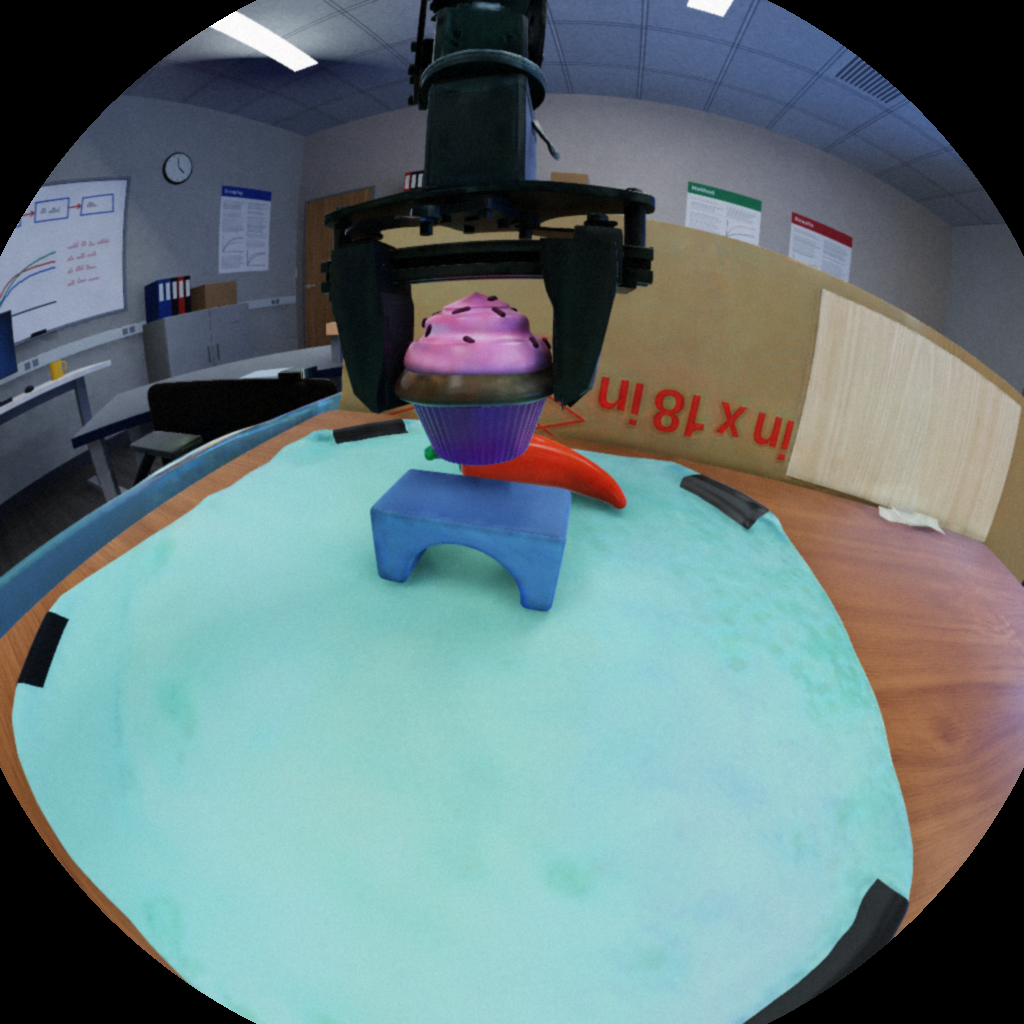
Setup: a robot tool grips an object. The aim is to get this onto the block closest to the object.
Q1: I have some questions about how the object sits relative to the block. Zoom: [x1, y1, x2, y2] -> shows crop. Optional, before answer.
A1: [250, 170, 690, 610]
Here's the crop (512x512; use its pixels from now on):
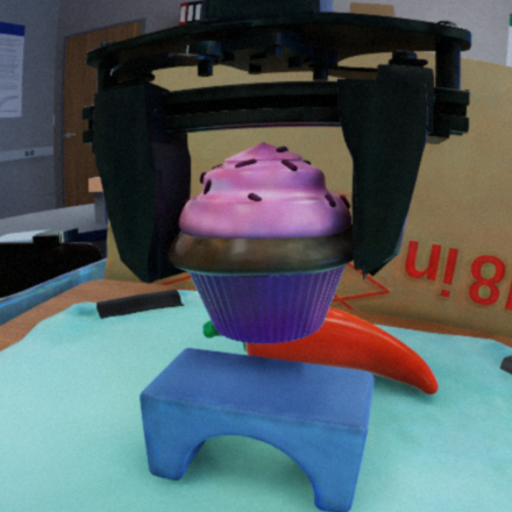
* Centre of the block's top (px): (263, 379)
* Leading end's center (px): (269, 324)
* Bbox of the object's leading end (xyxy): [214, 306, 323, 346]
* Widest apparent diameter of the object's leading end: 110 px
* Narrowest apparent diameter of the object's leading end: 40 px
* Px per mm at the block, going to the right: 3.8
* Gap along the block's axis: 0.0097 m
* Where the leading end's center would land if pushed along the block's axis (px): (267, 355)
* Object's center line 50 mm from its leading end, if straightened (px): (278, 144)
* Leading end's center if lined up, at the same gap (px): (264, 345)
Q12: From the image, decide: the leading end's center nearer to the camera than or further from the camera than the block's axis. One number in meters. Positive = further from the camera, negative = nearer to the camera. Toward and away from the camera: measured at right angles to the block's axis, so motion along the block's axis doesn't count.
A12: 0.0147
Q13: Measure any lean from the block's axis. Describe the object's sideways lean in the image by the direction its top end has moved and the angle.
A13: Left, 4°
